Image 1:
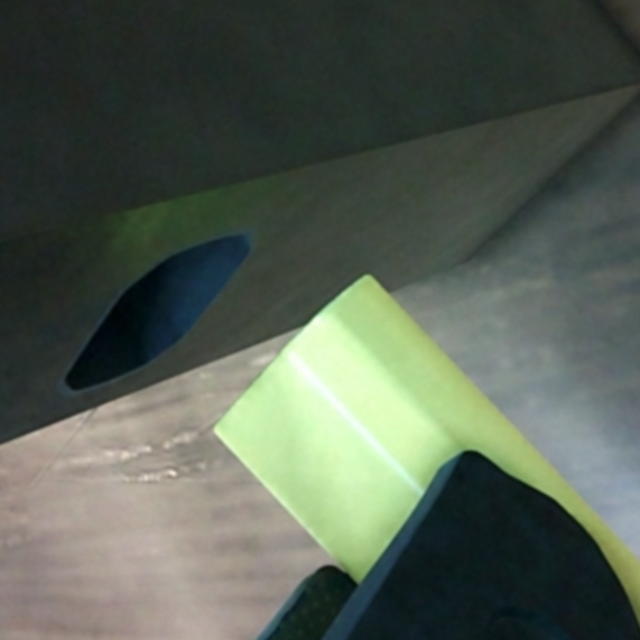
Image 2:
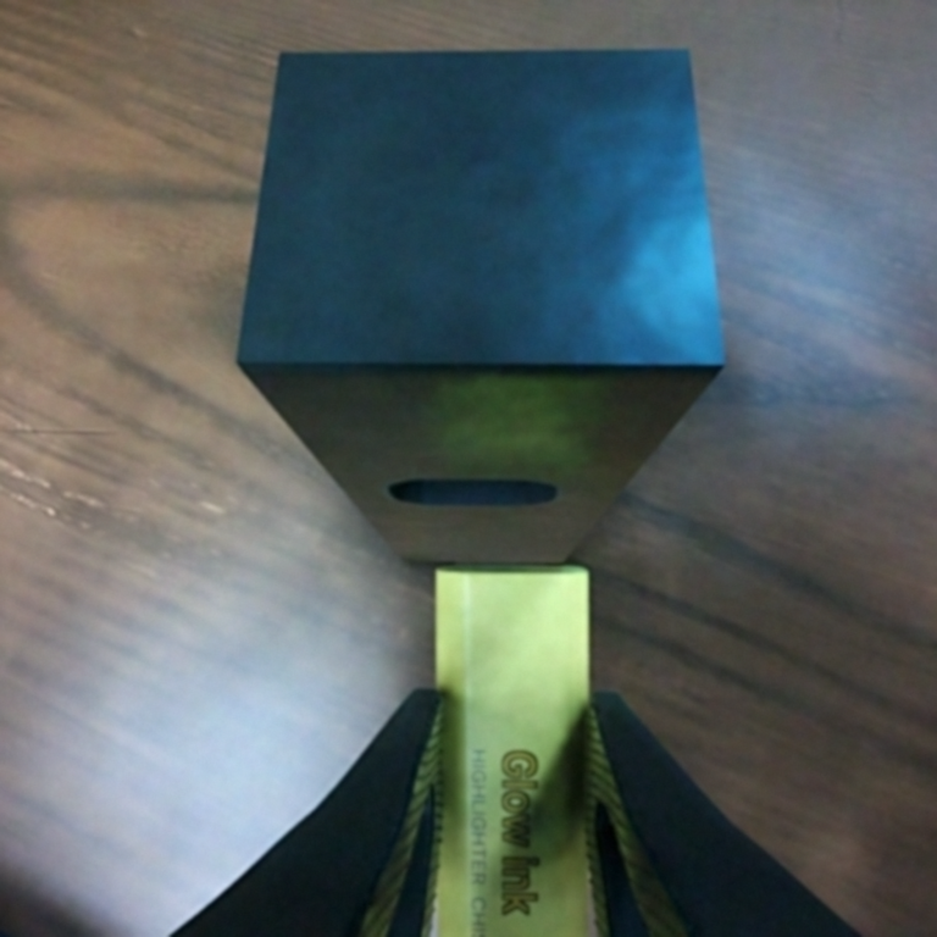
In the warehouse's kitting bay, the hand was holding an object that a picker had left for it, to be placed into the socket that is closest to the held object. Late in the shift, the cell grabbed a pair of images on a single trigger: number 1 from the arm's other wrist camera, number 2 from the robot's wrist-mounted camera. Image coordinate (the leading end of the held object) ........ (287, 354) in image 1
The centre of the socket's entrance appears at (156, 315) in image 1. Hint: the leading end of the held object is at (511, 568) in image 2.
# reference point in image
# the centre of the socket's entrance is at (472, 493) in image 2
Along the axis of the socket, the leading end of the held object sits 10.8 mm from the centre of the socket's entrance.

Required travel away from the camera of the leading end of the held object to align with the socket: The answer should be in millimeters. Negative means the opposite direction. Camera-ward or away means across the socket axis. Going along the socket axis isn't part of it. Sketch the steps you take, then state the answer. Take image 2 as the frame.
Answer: Image 2: leading end at (511, 568), socket at (472, 493)
Image 1: leading end at (287, 354), socket at (156, 315)
Let g be the gap along the axis, d the offset away from image 2's camera, and s the offset to the right in image 2
s ≈ 6.2 mm
In image 2 it looks 12.0 mm out along the axis: 0.97 g + 0.25 d - 0.01 s = 12.0
In image 1 it looks 8.7 mm across the axis (right is positive): 0.8 d + 0.6 s = 8.7
Solving: g = 10.8 mm, d = 6.2 mm
=> -6.2
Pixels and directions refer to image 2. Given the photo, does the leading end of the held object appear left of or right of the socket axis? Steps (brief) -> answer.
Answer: Leading end at (511, 568), socket at (472, 493)
Gap along the axis ≈ 10.8 mm
Pushed straight in, it lands at (511, 503)
Its miss has a component of 38.6 px right
Scale that way ≈ 6.19 px/mm
Offset = 38.6 / 6.19 = 6.2 mm
=> Right
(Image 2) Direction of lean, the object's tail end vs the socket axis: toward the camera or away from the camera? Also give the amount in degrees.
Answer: 13° away
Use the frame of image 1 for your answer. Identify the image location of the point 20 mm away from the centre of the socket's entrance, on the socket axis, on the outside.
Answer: (263, 483)
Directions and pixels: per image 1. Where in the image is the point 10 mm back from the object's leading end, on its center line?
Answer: (358, 428)
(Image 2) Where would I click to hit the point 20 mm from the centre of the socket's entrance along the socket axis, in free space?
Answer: (470, 624)
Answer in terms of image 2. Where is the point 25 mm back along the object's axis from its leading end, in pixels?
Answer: (511, 728)
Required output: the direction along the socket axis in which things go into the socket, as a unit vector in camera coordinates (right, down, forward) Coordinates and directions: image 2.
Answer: [0.02, -0.96, 0.29]
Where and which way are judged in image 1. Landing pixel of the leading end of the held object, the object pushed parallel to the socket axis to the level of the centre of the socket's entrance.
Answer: (229, 266)
